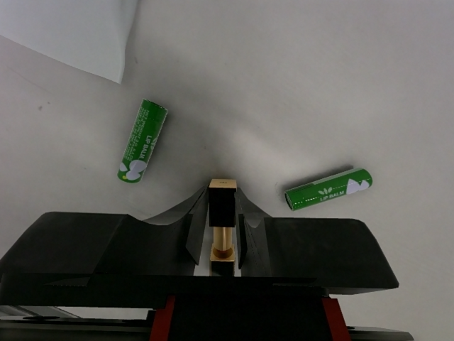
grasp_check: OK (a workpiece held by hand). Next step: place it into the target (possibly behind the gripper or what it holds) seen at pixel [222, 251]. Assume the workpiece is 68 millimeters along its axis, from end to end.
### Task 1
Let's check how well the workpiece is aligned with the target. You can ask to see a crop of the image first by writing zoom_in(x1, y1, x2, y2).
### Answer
zoom_in(160, 180, 260, 280)
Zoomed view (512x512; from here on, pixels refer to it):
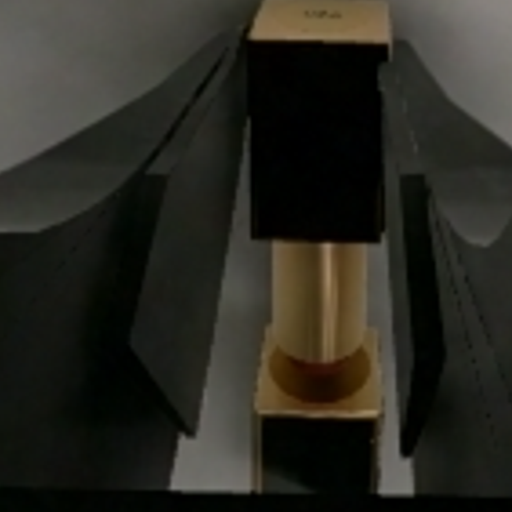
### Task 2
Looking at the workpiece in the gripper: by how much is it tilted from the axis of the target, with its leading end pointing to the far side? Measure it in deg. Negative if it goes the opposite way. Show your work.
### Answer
If it were straight, the workpiece would be seen about 50° from end-on
It's seen about 50° from end-on
Its rear end leans 50 - 50 = 0°
=> 0
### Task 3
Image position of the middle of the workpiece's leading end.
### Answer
(318,353)
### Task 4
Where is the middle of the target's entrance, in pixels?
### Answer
(319,364)
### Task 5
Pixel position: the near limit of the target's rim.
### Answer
(318,403)
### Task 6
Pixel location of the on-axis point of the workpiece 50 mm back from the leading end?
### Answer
(321,113)
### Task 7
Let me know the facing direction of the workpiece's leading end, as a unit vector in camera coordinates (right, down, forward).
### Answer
[-0.02, 0.97, 0.25]
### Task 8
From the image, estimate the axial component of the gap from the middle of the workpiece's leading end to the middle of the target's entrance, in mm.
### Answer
1.1 mm
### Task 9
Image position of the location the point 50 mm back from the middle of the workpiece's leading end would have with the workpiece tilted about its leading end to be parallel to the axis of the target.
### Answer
(326,111)
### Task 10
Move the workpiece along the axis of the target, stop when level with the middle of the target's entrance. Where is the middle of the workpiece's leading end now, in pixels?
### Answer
(318,358)
